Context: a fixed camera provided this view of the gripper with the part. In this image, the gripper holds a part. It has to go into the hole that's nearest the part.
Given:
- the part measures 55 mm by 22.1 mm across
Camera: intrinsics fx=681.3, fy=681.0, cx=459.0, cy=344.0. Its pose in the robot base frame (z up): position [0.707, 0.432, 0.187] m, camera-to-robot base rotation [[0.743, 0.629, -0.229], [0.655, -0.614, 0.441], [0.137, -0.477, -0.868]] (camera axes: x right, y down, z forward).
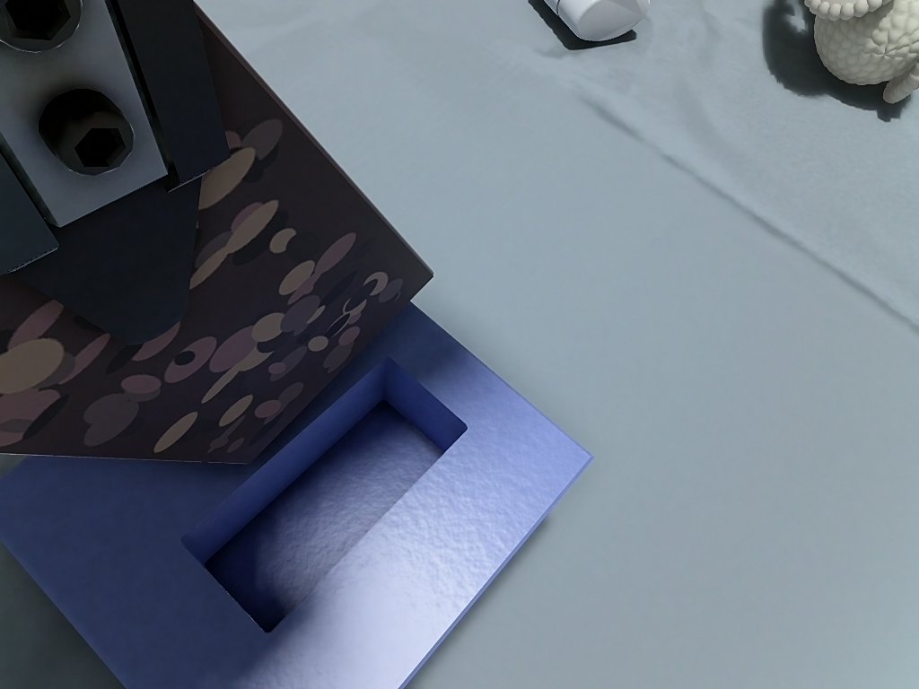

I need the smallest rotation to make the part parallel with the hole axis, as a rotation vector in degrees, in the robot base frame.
[-27, 4, 0]

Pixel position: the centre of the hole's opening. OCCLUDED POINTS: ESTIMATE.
[334, 479]

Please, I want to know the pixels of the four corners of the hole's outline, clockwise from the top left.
[178, 540], [387, 355], [469, 427], [267, 635]

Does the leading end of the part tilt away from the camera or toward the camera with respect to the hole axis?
away

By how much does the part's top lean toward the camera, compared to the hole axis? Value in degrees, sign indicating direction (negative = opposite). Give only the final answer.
14

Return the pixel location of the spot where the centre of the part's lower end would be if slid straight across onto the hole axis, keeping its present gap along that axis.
[332, 456]

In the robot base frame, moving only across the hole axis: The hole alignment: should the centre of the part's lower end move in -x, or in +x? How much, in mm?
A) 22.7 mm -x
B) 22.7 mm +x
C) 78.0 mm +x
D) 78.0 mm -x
B

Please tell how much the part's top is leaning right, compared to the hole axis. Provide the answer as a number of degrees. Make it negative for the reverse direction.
-23

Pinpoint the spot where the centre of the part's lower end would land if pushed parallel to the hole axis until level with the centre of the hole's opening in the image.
[313, 366]

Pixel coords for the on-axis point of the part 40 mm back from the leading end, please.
[196, 281]

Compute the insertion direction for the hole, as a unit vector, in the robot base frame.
[0.00, 0.00, -1.00]

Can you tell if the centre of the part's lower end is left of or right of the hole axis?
left

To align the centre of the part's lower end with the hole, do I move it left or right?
right

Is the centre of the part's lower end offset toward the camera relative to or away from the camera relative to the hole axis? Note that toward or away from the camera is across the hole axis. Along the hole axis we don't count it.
away

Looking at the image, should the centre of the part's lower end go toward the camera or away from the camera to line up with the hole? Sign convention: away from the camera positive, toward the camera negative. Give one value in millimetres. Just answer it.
-27.1

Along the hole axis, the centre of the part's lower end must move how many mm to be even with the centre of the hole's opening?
14.9 mm

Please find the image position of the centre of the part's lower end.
[309, 334]

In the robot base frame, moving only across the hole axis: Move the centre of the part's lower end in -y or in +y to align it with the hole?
-y

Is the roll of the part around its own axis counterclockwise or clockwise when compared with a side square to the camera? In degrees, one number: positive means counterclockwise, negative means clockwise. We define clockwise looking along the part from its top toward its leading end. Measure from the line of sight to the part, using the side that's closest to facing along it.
-20

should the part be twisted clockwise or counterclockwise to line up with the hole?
counterclockwise

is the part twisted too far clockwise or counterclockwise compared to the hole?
clockwise

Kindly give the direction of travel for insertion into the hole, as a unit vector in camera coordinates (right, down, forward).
[-0.14, 0.48, 0.87]

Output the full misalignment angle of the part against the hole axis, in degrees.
27 degrees

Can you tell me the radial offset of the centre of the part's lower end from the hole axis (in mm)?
27.2 mm
